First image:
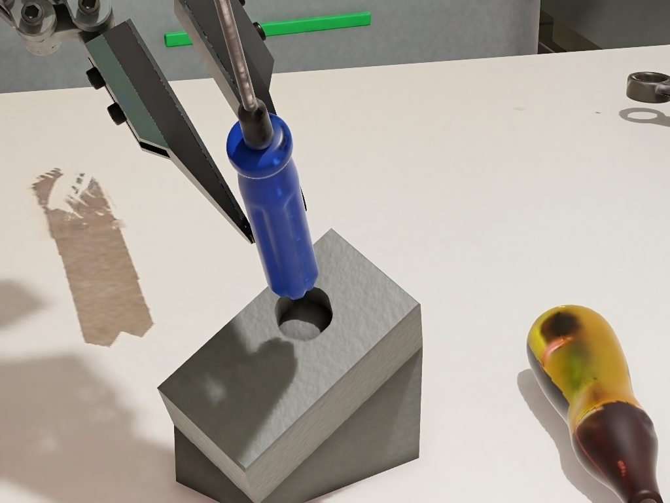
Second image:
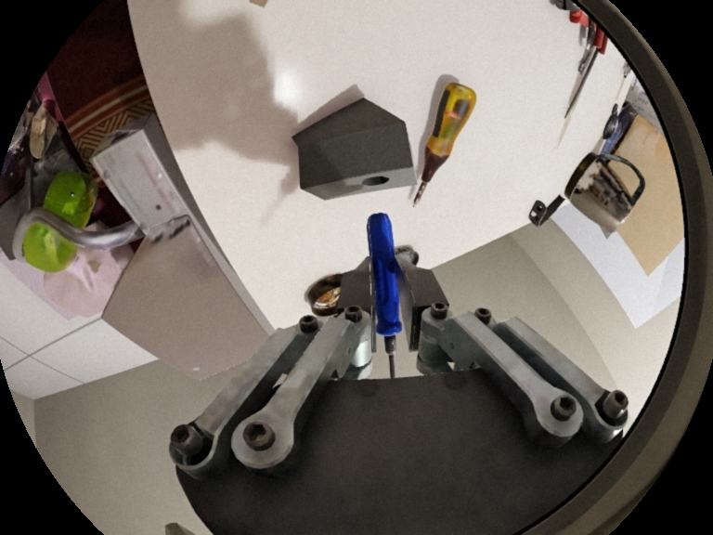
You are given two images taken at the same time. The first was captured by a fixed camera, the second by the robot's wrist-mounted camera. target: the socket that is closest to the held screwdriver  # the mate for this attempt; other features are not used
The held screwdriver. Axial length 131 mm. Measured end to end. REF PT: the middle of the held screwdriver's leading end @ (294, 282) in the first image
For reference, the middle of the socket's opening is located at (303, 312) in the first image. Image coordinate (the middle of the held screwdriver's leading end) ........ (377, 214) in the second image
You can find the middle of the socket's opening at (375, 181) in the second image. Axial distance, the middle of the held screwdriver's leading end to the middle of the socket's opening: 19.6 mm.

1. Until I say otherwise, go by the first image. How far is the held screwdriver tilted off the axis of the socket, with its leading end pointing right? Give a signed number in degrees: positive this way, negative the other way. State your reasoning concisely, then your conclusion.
Leading end at (294, 282)
50 mm back along its center line: (267, 176)
If it were straight, that would be at (273, 185)
The difference has a component of 4.6 px left
At about 4.39 px/mm, that's 4.6 / 4.39 = 1.0 mm
Its rear end leans asin(1.0 / 50) = 1° that way, so its leading end points right
Answer: 1

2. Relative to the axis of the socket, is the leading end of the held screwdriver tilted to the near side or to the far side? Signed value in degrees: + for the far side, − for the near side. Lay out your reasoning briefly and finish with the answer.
Leading end at (294, 282)
50 mm back along its center line: (267, 176)
If it were straight, that would be at (273, 185)
The difference has a component of 10.3 px to the far side
At about 3.79 px/mm, that's 10.3 / 3.79 = 2.7 mm
Its rear end leans asin(2.7 / 50) = 3° that way, so its leading end points to the near side
Answer: -3

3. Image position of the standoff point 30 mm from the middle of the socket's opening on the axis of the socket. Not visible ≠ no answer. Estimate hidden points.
(292, 261)

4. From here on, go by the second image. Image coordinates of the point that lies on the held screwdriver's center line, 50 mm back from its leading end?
(386, 303)

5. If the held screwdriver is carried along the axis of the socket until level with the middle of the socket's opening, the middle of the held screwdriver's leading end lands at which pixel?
(373, 181)

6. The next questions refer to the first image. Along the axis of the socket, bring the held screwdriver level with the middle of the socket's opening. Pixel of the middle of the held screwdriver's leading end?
(301, 314)
